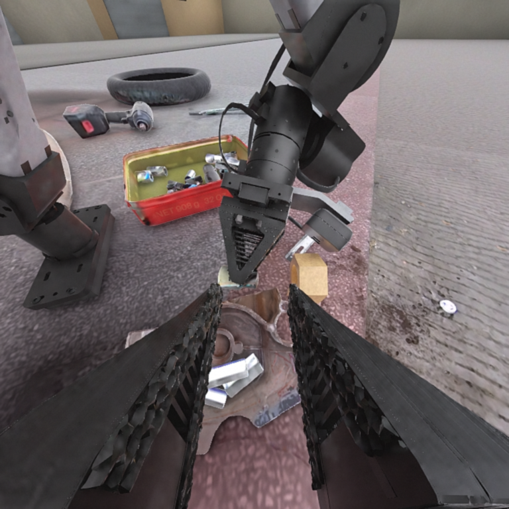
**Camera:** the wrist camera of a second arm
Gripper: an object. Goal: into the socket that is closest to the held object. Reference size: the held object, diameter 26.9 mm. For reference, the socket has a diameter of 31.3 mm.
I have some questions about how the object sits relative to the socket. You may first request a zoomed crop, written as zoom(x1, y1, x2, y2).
zoom(200, 190, 320, 310)
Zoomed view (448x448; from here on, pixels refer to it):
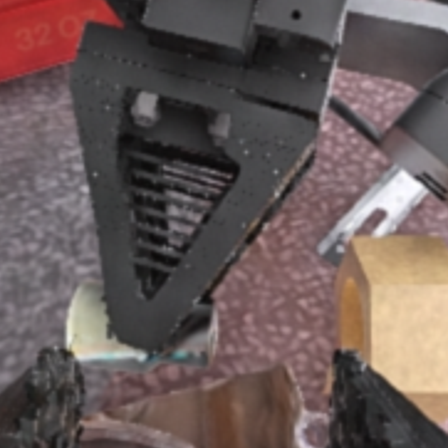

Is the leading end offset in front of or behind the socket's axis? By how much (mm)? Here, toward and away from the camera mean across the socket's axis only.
Can't tell exactly from this view: somewhere between 5.0 mm in front and 10.0 mm behind. I'd look again from closer, or from another side.

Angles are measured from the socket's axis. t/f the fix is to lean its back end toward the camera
true

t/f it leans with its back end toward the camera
false

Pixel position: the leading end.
[213, 337]

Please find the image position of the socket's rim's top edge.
[349, 278]

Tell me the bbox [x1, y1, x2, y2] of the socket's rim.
[340, 278, 363, 381]

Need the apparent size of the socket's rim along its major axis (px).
104 px

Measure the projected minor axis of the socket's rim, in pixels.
23 px

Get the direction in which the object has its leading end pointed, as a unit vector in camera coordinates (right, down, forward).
[0.98, 0.09, -0.16]

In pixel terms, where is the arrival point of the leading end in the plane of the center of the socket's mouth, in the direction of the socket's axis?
[351, 336]

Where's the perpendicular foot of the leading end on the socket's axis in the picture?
[213, 329]

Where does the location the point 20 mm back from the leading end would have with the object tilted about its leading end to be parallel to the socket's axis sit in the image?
[148, 337]
